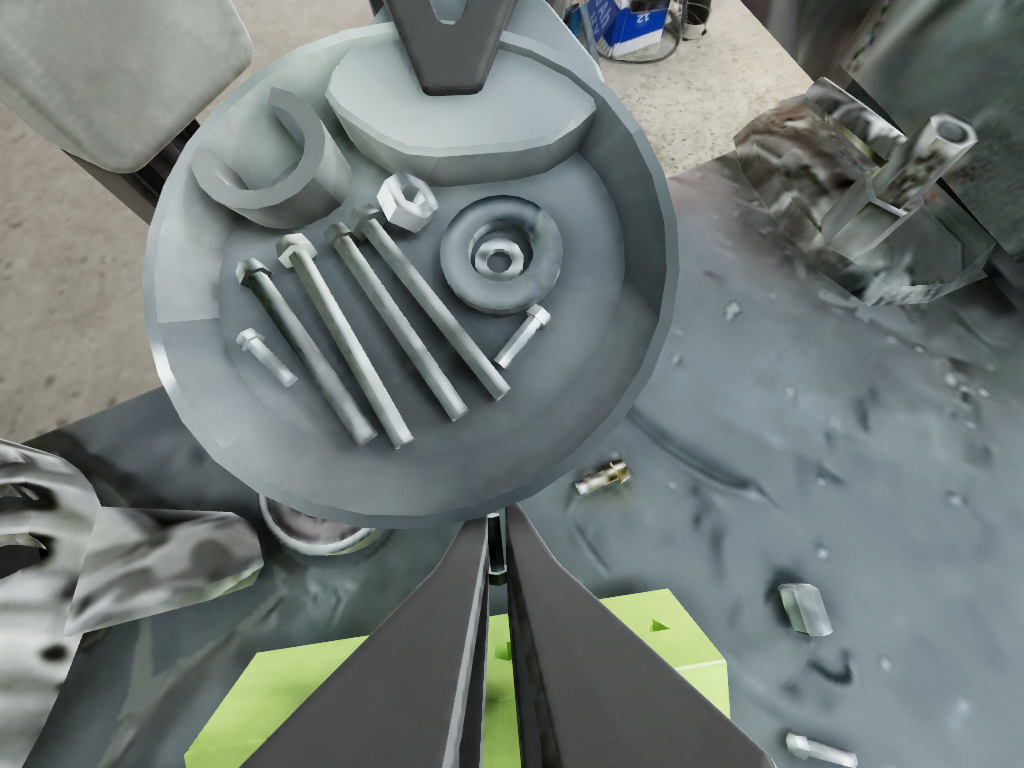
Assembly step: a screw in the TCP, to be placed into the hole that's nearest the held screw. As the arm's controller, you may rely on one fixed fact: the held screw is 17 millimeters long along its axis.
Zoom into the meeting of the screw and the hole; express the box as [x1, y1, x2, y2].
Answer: [390, 500, 620, 730]
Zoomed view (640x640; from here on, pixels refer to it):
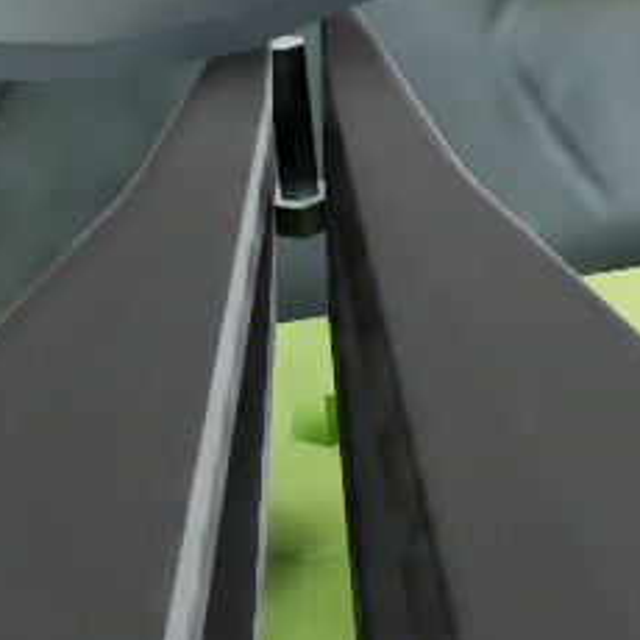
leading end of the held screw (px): [303, 225]
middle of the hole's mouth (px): [327, 420]
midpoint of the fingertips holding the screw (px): [297, 61]
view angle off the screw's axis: 66°
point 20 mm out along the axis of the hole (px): [303, 214]
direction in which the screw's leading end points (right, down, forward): [0.10, 0.99, 0.00]
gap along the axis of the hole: 1.9 cm
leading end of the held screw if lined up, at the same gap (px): [304, 221]
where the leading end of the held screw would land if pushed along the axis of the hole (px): [326, 425]
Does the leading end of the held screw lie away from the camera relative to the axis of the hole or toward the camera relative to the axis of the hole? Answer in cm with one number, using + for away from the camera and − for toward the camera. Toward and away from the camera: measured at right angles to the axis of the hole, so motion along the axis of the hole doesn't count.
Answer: -0.1
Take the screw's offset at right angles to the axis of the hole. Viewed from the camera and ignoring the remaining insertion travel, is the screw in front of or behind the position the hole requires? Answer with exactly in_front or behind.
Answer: in_front
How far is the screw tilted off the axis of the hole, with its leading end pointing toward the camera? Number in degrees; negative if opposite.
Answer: 5
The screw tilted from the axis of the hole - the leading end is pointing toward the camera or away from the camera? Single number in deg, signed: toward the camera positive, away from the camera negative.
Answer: 5
